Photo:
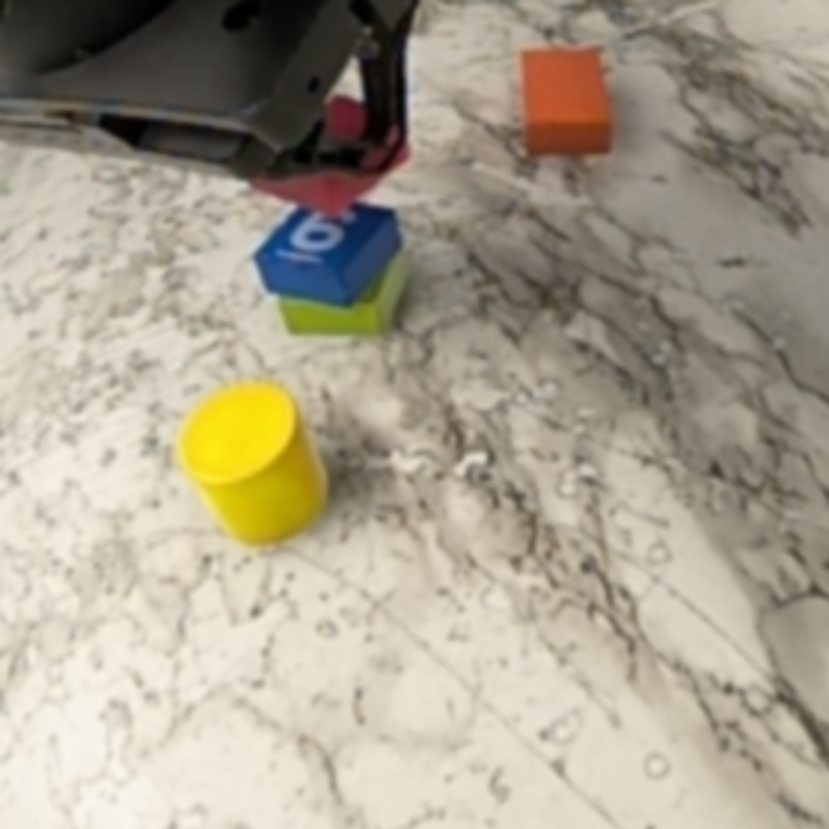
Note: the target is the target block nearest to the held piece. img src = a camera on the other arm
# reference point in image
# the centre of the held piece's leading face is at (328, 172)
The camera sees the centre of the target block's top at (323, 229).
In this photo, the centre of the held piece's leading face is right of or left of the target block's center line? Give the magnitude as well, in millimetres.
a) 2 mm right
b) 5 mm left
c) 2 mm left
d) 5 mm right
d

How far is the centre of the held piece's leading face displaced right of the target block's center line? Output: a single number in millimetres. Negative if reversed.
5

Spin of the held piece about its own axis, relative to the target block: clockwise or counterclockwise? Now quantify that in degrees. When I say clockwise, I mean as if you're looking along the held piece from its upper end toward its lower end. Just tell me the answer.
Clockwise, 9.1°

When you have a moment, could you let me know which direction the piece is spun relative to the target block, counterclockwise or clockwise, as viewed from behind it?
Clockwise

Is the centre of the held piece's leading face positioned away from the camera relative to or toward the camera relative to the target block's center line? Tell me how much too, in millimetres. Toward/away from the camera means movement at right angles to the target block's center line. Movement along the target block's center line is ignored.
Toward, 2 mm
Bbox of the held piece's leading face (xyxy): [247, 128, 411, 221]
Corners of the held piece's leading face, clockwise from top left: (247, 188), (324, 128), (411, 159), (334, 221)
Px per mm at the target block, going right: 3.7
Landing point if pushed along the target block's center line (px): (343, 227)
